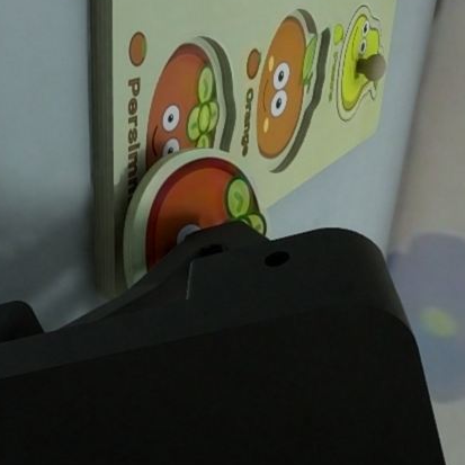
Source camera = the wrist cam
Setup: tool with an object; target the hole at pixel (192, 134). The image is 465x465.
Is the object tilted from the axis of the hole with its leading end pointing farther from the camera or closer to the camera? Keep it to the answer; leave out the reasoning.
Farther

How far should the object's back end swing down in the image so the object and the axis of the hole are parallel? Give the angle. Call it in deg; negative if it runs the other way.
2

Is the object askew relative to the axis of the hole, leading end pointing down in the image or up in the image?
Down

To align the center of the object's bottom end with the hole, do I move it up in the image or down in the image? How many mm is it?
Up, 29 mm

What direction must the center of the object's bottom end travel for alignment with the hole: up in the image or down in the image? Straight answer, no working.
Up

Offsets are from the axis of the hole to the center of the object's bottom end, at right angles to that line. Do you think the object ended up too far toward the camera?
Yes

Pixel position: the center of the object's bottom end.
[197, 245]

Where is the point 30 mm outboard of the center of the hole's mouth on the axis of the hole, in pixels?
[290, 154]

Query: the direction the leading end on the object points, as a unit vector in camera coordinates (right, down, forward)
[-0.59, -0.13, 0.79]

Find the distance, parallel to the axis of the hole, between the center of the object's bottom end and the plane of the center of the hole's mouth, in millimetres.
13 mm

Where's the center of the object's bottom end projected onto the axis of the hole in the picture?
[234, 143]

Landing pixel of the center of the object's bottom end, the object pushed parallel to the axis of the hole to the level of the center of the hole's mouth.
[156, 232]
